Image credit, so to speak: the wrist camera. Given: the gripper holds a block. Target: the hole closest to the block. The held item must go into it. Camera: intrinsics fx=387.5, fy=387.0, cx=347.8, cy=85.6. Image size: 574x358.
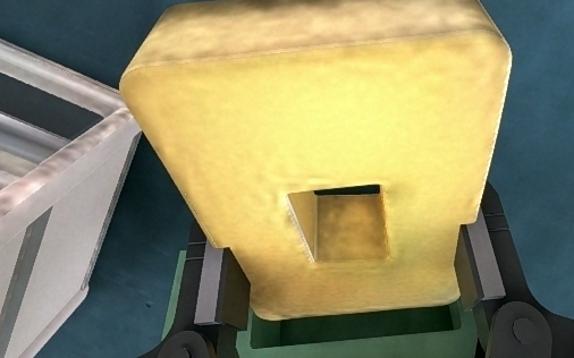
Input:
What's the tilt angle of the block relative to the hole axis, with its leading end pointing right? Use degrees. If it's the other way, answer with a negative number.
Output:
-3.4

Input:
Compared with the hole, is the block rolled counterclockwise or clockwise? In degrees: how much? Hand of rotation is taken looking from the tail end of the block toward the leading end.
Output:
counterclockwise, 0.7 deg

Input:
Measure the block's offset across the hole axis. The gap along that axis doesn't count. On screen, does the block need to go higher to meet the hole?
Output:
No

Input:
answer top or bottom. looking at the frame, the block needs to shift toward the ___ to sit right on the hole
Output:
bottom

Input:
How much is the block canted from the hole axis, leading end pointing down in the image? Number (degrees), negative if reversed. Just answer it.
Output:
10.5

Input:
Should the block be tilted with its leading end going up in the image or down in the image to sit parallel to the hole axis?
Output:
up
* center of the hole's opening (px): x=351, y=292
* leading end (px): x=357, y=279
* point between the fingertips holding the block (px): x=343, y=187
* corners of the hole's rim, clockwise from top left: x=257, y=262, x=443, y=240, x=462, y=329, x=249, y=349
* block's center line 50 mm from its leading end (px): x=344, y=204
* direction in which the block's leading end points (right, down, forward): [0.09, 0.77, 0.64]
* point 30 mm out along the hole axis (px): x=337, y=272

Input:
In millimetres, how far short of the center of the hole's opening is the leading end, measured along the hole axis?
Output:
Unclear when looking along the axis: roughly 0 to 11 mm. A side view would settle it.
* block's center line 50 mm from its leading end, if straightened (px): x=332, y=234
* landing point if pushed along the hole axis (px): x=358, y=282
